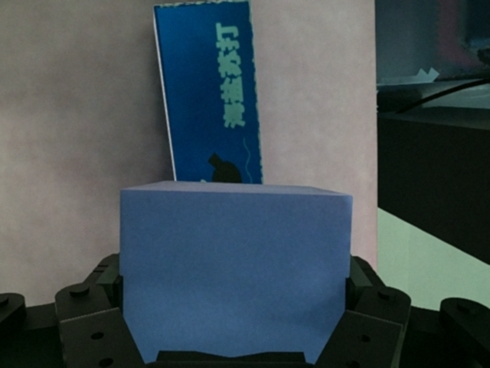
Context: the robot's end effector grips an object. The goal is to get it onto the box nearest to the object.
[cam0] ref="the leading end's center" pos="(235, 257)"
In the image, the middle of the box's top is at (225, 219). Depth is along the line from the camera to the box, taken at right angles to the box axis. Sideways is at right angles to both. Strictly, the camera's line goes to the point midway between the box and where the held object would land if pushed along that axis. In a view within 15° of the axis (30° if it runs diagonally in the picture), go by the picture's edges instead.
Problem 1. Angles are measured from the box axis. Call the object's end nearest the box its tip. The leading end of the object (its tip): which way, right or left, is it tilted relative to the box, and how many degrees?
Right, 6°
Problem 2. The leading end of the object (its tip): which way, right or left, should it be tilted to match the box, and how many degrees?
Left, 6°
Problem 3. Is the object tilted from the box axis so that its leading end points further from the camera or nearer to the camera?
further
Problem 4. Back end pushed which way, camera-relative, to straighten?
Away from the camera.
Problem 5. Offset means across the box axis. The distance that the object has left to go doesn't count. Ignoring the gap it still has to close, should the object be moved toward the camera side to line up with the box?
Yes
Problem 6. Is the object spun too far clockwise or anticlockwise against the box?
clockwise
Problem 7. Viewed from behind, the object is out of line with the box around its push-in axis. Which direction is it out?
Clockwise
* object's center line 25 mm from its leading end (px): (235, 270)
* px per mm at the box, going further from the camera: 1.8
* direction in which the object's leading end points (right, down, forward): [-0.01, -0.03, 1.00]
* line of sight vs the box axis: 21 degrees
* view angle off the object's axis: 12 degrees
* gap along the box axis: 20.0 mm
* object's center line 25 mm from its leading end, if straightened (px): (247, 281)
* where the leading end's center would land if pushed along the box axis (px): (228, 242)
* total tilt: 16 degrees
